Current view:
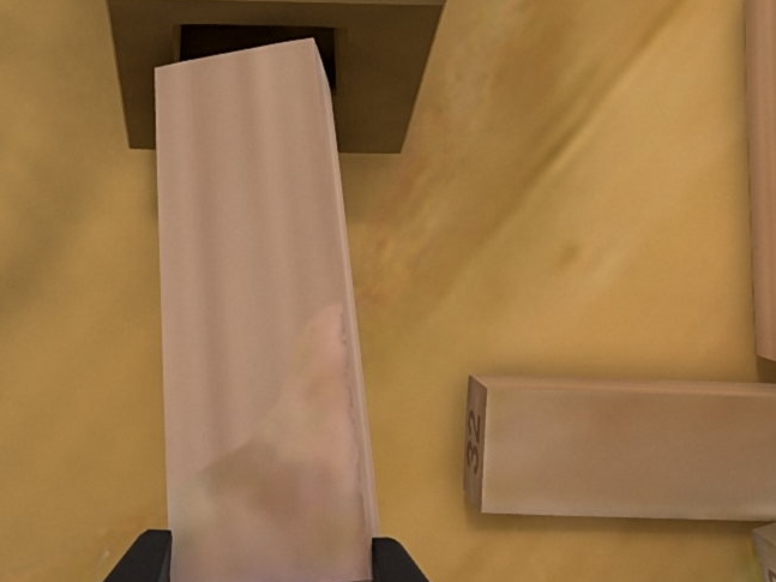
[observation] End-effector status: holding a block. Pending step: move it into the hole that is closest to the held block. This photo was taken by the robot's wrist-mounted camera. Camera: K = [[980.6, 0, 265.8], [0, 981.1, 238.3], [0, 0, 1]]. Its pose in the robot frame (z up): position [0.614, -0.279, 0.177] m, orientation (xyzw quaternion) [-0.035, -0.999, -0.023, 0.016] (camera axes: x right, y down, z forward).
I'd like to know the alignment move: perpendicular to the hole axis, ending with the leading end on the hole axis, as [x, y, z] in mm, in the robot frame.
[-1.9, 0.1, 0.1]
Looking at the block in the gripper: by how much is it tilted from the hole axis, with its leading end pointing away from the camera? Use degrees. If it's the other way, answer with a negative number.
-5
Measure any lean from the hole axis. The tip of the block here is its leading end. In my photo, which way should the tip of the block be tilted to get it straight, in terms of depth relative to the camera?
Away from the camera
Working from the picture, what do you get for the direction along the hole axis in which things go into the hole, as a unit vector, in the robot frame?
[-0.07, -0.86, -0.51]
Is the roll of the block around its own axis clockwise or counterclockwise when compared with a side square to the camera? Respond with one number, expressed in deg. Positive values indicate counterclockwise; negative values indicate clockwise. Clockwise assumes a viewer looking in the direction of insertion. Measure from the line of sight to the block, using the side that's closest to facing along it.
12
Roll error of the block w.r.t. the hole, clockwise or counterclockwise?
counterclockwise
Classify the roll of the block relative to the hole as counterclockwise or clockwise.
counterclockwise
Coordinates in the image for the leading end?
(245, 77)
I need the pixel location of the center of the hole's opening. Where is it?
(259, 61)
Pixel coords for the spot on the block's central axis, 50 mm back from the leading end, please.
(272, 445)
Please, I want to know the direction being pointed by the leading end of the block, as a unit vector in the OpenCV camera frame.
[-0.07, -0.92, 0.40]
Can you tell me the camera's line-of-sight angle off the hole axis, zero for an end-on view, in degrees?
52°
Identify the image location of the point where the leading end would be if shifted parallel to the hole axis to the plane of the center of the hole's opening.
(245, 61)
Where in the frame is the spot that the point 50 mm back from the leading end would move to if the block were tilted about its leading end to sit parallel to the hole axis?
(242, 438)
